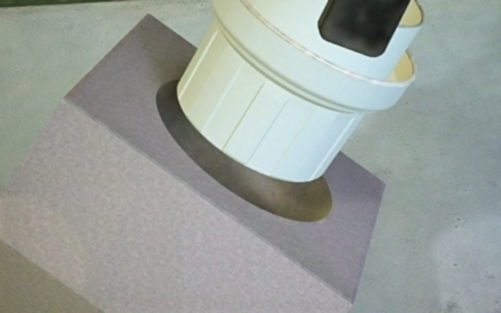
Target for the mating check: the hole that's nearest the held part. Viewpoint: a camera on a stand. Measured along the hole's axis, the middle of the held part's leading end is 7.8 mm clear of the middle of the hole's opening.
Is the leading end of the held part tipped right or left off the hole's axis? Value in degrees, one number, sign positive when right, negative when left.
4
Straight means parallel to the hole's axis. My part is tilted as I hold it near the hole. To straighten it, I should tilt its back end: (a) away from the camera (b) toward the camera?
a
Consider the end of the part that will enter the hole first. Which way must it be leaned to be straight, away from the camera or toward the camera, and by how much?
Toward the camera, 2°
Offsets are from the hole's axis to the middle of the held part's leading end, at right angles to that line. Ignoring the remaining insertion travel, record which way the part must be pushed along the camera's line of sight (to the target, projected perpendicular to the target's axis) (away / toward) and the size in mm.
Away, 2.2 mm
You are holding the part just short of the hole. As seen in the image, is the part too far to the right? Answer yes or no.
No
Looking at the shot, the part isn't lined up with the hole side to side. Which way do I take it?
Right
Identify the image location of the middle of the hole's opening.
(245, 148)
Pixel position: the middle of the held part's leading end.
(250, 128)
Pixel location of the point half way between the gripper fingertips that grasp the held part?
(331, 15)
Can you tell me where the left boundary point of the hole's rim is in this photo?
(161, 85)
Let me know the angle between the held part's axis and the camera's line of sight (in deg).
66
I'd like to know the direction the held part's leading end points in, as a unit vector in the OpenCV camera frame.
[-0.49, 0.76, 0.42]
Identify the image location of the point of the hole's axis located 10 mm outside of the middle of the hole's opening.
(261, 127)
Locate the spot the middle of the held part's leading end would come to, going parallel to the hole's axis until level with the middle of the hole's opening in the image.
(237, 145)
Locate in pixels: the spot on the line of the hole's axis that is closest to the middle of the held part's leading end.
(258, 131)
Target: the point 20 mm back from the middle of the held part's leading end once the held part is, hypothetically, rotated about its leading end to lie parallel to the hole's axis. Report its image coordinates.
(283, 84)
